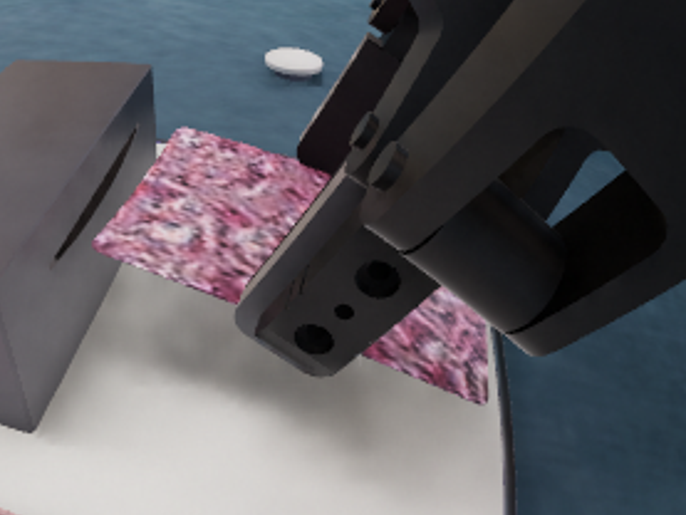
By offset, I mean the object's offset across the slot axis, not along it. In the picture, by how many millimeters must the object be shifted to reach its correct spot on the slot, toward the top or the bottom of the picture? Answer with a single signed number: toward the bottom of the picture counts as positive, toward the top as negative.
+3.0 mm

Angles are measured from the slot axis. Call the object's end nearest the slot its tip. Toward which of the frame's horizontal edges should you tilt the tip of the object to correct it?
Toward the bottom edge

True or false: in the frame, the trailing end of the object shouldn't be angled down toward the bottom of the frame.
True

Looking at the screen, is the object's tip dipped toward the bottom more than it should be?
No

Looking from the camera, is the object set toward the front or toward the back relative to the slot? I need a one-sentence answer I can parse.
It is set toward the front.

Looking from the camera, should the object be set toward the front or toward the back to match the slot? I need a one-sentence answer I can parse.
It should be set toward the back.
